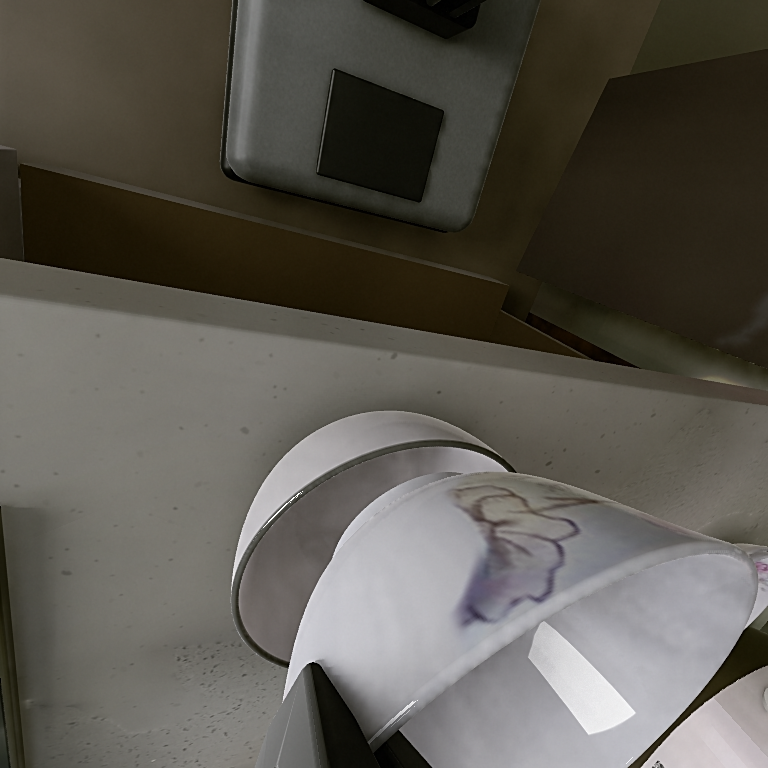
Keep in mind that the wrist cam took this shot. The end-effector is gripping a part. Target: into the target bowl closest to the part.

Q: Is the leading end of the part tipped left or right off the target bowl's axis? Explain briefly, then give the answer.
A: Leading end at [417, 545]
50 mm back along its center line: [518, 715]
If it were straight, that would be at [508, 721]
The difference has a component of 11.5 px right
At about 4.58 px/mm, that's 11.5 / 4.58 = 2.5 mm
Its back end leans asin(2.5 / 50) = 3° that way, so its leading end points left
So: Left
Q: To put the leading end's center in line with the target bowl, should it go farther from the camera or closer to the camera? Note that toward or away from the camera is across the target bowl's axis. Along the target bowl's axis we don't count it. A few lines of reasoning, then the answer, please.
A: Leading end at [417, 545], target bowl at [396, 572]
Gap along the axis ≈ 8.0 mm
Pushed straight in, it lands at [408, 526]
Its miss has a component of 34.4 px closer to the camera
Scale that way ≈ 1.83 px/mm
Offset = 34.4 / 1.83 = 18.8 mm
So: Farther
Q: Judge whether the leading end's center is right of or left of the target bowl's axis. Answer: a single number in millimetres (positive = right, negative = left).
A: 10.1
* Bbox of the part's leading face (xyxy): [329, 470, 494, 610]
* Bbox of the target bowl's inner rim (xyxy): [237, 447, 525, 669]
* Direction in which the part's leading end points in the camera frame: [-0.38, -0.43, 0.82]
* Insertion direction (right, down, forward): [-0.33, -0.45, 0.83]
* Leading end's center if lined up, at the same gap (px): [405, 591]
